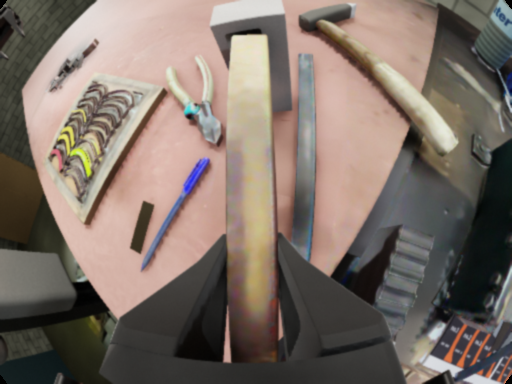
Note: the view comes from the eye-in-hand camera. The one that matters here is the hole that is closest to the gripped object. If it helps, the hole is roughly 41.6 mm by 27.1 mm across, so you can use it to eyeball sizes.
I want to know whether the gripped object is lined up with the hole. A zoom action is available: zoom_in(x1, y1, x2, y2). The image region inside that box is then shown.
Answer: zoom_in(110, 0, 420, 310)
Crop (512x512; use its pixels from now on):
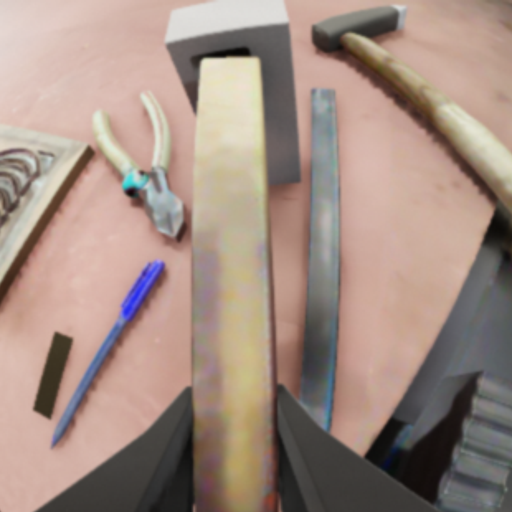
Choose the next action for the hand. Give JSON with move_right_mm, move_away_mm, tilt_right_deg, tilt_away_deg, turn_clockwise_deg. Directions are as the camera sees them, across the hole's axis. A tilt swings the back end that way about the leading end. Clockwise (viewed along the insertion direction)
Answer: {"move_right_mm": -1.7, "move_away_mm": 4.0, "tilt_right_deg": 0, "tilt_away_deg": -4, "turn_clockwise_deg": -10}
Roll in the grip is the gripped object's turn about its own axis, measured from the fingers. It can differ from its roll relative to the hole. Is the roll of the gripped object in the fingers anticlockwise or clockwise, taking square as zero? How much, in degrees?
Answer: 0°
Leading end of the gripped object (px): (231, 87)
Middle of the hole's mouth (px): (227, 83)
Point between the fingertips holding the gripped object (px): (235, 399)
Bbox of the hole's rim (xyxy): [188, 46, 261, 116]
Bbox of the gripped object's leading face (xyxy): [201, 55, 260, 114]
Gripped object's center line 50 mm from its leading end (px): (232, 172)
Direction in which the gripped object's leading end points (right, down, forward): [-0.02, -0.99, 0.17]
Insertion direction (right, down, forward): [-0.03, -0.97, 0.23]
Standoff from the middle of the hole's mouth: 7.7 mm
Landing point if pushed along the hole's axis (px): (231, 77)
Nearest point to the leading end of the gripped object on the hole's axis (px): (227, 93)
